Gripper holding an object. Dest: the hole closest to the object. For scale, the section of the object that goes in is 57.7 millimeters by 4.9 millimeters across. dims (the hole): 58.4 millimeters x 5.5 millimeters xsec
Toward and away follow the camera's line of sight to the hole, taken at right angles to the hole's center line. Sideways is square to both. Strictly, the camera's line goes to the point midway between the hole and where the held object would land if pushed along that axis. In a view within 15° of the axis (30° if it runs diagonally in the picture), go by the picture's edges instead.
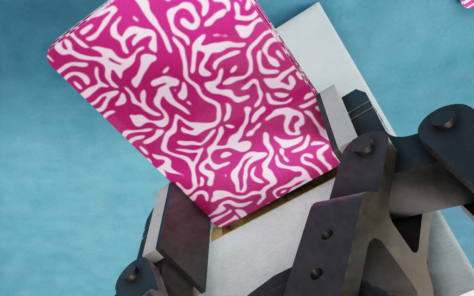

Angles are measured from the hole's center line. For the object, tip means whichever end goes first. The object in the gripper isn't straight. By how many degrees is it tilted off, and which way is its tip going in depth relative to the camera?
3°, tip toward the camera

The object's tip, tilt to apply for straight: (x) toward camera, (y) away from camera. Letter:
y
